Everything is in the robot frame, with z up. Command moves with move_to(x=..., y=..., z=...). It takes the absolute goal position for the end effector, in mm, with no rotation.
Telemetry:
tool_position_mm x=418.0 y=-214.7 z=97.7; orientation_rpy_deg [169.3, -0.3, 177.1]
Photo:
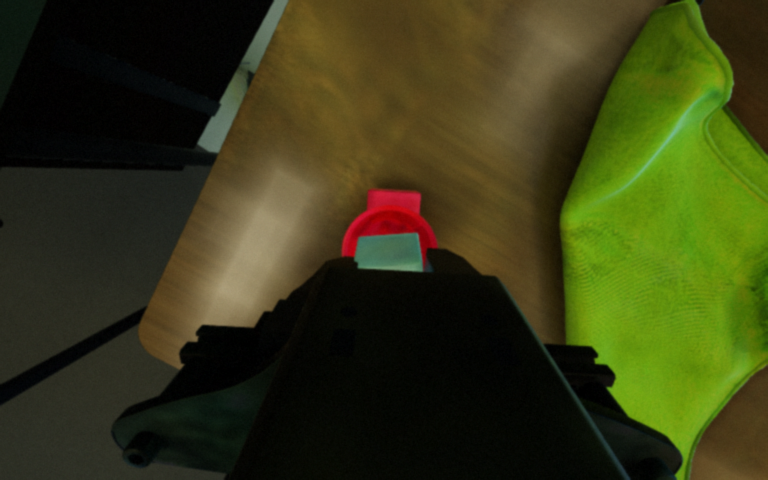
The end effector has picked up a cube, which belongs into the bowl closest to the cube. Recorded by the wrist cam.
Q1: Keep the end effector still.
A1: move_to(x=418.0, y=-214.7, z=97.7)
